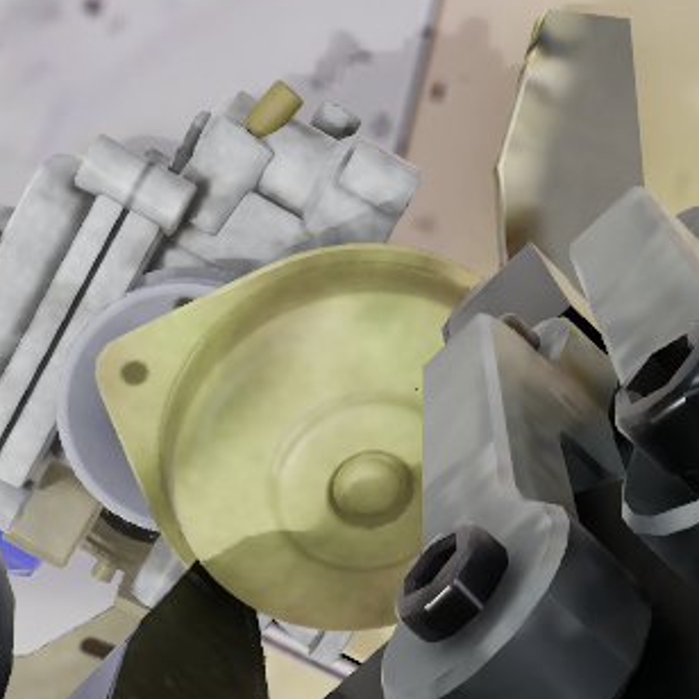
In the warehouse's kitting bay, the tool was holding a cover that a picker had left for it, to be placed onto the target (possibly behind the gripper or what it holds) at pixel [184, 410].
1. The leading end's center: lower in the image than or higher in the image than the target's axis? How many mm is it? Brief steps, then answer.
Leading end at [354, 444], target at [184, 410]
Gap along the axis ≈ 13.7 mm
Pushed straight on, it lands at [352, 426]
Its miss has a component of 17.2 px toward the bottom of the picture
Scale that way ≈ 7.44 px/mm
Offset = 17.2 / 7.44 = 2.3 mm
So: lower, 2.3 mm

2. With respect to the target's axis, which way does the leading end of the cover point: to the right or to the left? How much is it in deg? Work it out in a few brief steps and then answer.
Leading end at [354, 444]
10 mm back along its center line: [368, 482]
If it were straight, that would be at [355, 459]
The difference has a component of 13.1 px to the right
At about 8.57 px/mm, that's 13.1 / 8.57 = 1.5 mm
Its tail end leans asin(1.5 / 10) = 9° that way, so its leading end points to the left
So: left, 9°

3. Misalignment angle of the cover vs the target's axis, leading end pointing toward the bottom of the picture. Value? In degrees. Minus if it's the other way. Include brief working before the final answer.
Leading end at [354, 444]
10 mm back along its center line: [368, 482]
If it were straight, that would be at [355, 459]
The difference has a component of 24.3 px toward the bottom of the picture
At about 8.42 px/mm, that's 24.3 / 8.42 = 2.9 mm
Its tail end leans asin(2.9 / 10) = 17° that way, so its leading end points toward the top of the picture
So: -17

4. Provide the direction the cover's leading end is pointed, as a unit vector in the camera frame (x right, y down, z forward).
[-0.18, -0.41, 0.89]

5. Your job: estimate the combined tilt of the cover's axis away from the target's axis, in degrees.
19°
